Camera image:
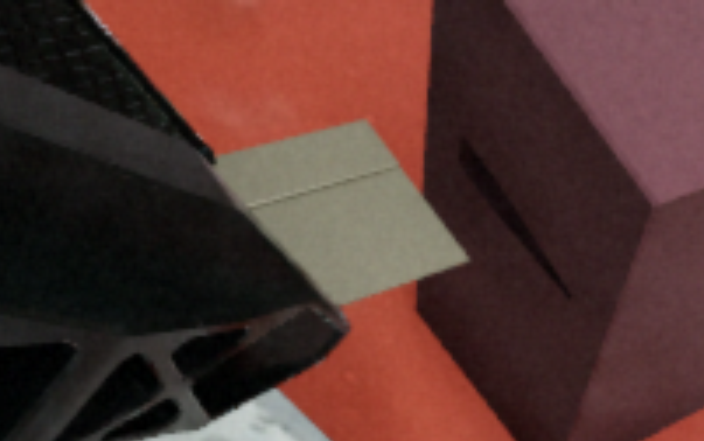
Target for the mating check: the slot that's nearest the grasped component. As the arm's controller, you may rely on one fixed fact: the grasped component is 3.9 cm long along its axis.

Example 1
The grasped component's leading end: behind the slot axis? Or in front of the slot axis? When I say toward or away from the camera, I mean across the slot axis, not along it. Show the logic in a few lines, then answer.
Leading end at (418,191), slot at (516,224)
Gap along the axis ≈ 11.7 mm
Pushed straight in, it lands at (502,165)
Its miss has a component of 10.9 px toward the viewer
Scale that way ≈ 3.55 px/mm
Offset = 10.9 / 3.55 = 3.1 mm
Answer: In front
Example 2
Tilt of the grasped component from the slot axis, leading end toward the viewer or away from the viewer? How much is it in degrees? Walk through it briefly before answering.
If it were straight, the grasped component would be seen about 67° from end-on
It's seen about 66° from end-on
Its rear end leans 67 - 66 = 1° toward the viewer, so its leading end points away from the viewer
Answer: Away, 1°
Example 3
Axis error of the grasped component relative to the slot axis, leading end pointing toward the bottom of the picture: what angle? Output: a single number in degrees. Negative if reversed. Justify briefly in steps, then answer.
Leading end at (418,191)
10 mm back along its center line: (339,215)
If it were straight, that would be at (339,216)
The difference has a component of 1.0 px toward the top of the picture
At about 10.66 px/mm, that's 1.0 / 10.66 = 0.1 mm
Its rear end leans asin(0.1 / 10) = 1° that way, so its leading end points toward the bottom of the picture
Answer: 1
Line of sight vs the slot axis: 63°
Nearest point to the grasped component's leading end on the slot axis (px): (436,252)
